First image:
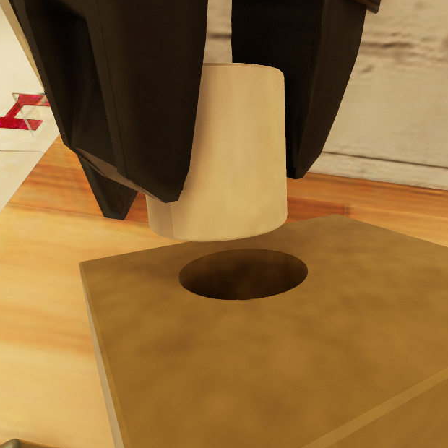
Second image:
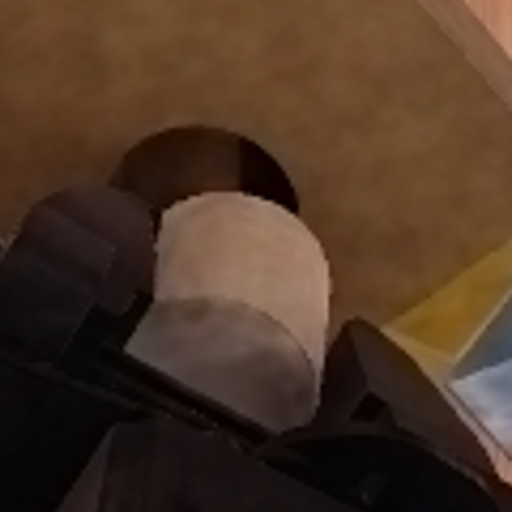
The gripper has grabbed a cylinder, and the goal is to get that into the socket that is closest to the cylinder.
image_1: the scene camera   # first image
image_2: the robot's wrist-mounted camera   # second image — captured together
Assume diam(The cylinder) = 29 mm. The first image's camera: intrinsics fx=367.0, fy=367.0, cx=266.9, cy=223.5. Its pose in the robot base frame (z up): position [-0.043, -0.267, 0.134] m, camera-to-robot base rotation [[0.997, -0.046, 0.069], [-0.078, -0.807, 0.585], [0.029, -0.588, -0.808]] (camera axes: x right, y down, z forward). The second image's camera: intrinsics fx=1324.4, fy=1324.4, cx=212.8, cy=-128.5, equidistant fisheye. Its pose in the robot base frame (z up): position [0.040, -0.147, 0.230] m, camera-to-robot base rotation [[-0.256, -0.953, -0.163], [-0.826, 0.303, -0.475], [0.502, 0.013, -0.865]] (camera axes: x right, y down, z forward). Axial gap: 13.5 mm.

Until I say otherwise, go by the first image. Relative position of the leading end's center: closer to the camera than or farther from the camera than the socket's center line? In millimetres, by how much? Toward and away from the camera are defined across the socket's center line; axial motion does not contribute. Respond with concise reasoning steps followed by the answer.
The first image: leading end at (220, 222), socket at (243, 270)
The second image: leading end at (230, 277), socket at (200, 216)
Let g be the gap along the axis, d the offset away from the first image's camera, and s the offset to the right in the first image
s ≈ -4.8 mm
In the first image it looks 10.5 mm out along the axis: 0.92 g + 0.39 d + 0.01 s = 10.5
In the second image it looks 6.8 mm across the axis (right is positive): -0.85 d - 0.52 s = 6.8
Solving: g = 13.6 mm, d = -5.1 mm
Answer: closer, 5.1 mm
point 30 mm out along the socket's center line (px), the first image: (237, 142)
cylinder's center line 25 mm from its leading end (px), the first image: (211, 100)
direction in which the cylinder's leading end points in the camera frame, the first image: [0.04, 0.96, 0.26]
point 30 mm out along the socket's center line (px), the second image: (171, 312)
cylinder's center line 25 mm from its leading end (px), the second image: (208, 370)
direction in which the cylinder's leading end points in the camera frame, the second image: [0.12, -0.21, 0.97]
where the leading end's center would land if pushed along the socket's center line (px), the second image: (240, 236)
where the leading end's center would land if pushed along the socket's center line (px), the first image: (223, 280)
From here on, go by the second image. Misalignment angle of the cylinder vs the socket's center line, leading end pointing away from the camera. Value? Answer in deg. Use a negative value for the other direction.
-1
